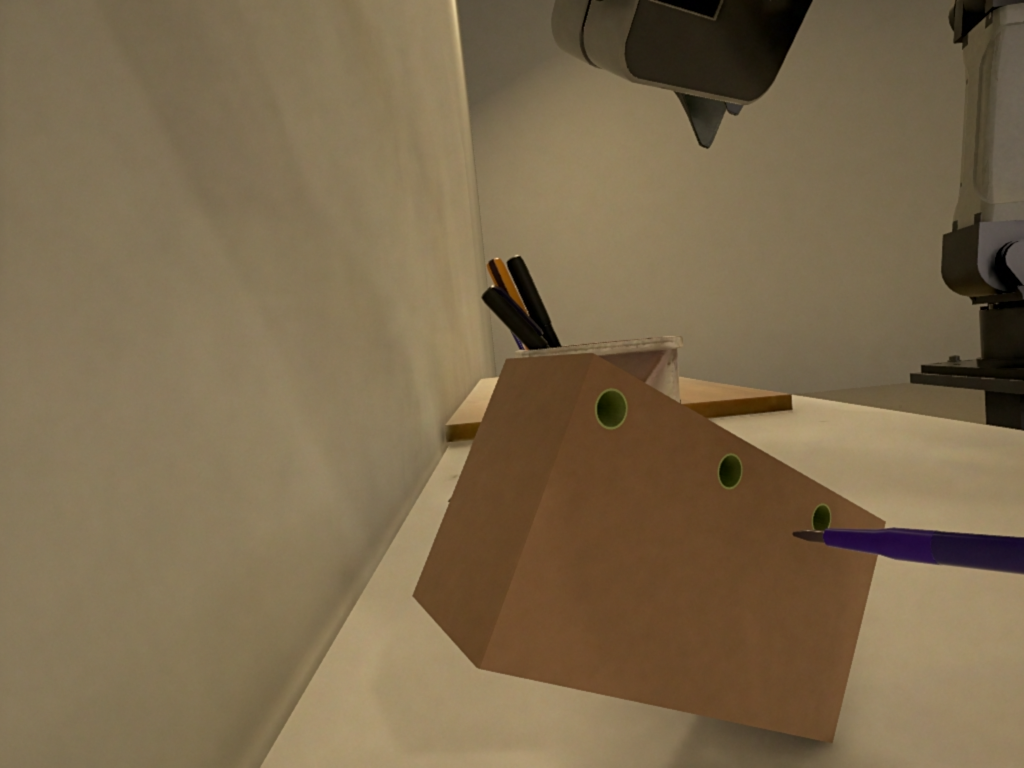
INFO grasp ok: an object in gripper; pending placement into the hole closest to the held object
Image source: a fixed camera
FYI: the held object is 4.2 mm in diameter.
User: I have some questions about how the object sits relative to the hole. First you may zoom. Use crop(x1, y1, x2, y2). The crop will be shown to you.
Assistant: crop(664, 330, 1024, 690)
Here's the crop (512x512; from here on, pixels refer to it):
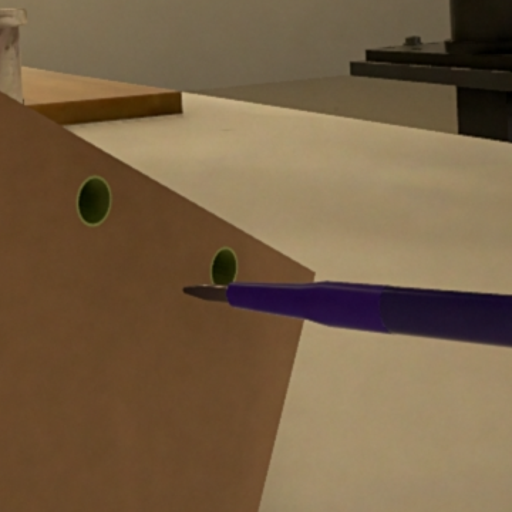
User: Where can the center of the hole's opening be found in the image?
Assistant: [94, 201]
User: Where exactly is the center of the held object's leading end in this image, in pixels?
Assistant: [184, 290]
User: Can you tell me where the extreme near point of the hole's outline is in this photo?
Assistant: [78, 197]
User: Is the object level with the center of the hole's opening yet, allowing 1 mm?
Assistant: no
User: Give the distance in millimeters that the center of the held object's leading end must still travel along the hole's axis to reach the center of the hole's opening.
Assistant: 13 mm
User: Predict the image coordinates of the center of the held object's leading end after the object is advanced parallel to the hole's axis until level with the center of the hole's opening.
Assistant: [85, 263]
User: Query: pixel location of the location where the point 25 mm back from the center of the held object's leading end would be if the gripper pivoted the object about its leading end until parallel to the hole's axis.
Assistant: [473, 367]
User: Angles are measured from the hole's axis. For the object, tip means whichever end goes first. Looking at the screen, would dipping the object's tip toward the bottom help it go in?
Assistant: No
